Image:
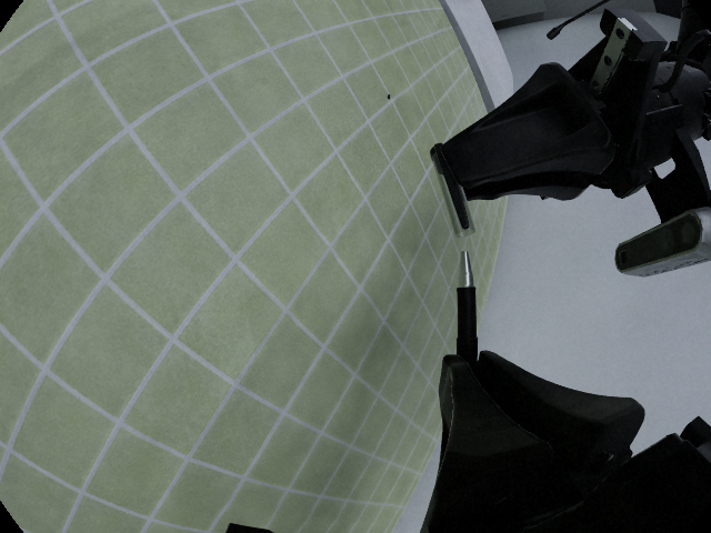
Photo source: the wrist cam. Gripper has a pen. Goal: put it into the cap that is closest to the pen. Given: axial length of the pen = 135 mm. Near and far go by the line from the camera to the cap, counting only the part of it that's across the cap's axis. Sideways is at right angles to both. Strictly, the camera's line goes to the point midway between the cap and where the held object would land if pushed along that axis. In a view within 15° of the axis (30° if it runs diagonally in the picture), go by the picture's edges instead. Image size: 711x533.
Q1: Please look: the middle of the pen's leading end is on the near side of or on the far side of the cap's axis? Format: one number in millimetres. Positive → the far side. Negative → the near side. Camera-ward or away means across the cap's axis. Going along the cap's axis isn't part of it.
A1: +1.6
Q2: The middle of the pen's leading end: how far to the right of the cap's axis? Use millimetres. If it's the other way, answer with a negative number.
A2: -2.6
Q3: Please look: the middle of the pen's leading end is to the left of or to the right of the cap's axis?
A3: left
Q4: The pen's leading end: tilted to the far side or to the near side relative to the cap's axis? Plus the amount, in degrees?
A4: 3° to the near side
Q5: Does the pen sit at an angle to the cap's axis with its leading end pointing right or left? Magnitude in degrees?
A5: 11° right
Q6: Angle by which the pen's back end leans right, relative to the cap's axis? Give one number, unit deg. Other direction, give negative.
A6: -11
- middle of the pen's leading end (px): (464, 251)
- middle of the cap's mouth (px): (465, 233)
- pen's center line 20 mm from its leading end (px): (466, 298)
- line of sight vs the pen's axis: 82°
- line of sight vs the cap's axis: 76°
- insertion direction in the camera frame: [-0.17, -0.96, 0.22]
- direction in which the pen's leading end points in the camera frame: [-0.02, -0.99, 0.10]
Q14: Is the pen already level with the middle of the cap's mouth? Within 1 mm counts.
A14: no
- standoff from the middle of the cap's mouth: 6.9 mm
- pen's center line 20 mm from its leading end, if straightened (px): (475, 297)
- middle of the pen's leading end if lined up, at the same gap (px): (469, 249)
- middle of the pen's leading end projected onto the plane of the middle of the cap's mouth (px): (460, 236)
